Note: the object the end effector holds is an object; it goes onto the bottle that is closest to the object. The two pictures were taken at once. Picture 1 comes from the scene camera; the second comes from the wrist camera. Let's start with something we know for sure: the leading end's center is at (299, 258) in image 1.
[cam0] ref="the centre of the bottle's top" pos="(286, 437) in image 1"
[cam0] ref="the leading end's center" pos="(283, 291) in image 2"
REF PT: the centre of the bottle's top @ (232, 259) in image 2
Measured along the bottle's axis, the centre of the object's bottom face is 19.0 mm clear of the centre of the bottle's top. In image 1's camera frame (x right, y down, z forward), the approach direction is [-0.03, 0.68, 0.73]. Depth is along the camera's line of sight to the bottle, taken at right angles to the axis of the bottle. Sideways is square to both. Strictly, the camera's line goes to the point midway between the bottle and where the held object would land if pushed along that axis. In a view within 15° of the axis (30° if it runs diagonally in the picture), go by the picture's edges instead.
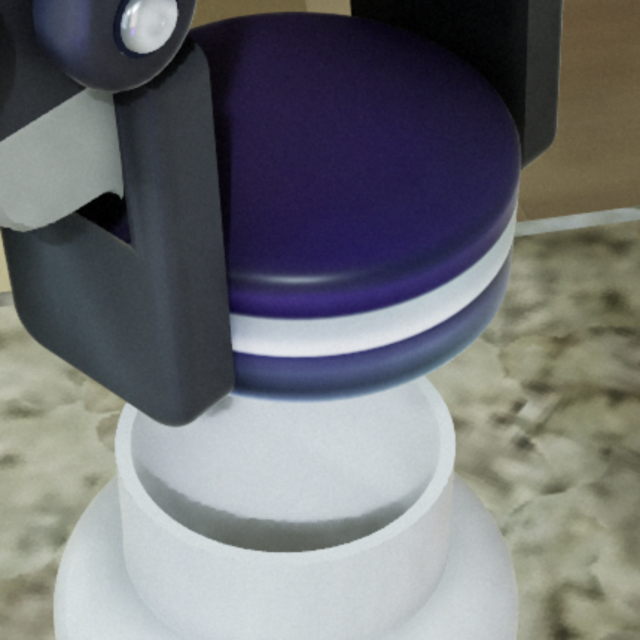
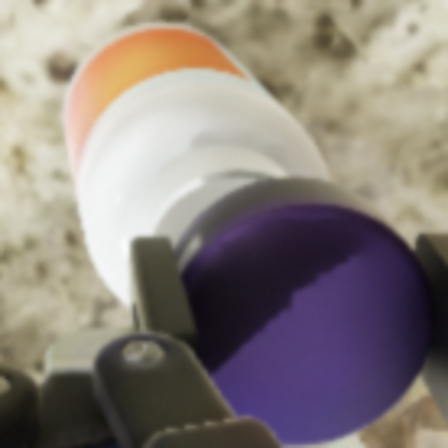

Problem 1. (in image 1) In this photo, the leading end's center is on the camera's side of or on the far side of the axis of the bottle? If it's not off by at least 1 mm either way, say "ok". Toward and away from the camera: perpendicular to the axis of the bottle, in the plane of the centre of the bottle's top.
far side
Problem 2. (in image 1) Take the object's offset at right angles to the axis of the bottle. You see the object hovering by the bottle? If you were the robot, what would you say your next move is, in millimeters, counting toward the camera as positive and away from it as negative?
+4.8 mm
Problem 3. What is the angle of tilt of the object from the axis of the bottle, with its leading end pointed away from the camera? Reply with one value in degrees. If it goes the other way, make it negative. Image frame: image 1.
1
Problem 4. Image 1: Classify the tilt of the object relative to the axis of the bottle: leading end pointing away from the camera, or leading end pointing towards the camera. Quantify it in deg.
away, 1°
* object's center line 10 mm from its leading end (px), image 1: (298, 173)
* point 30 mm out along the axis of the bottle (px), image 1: (283, 196)
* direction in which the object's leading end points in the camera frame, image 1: [-0.02, 0.67, 0.74]
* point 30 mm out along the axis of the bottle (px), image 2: (272, 337)
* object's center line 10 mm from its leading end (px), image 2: (298, 320)
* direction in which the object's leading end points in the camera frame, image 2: [-0.06, -0.28, 0.96]
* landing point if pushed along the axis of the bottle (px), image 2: (257, 247)
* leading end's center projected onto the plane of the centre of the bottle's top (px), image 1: (300, 404)
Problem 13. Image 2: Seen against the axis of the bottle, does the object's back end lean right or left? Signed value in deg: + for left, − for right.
1
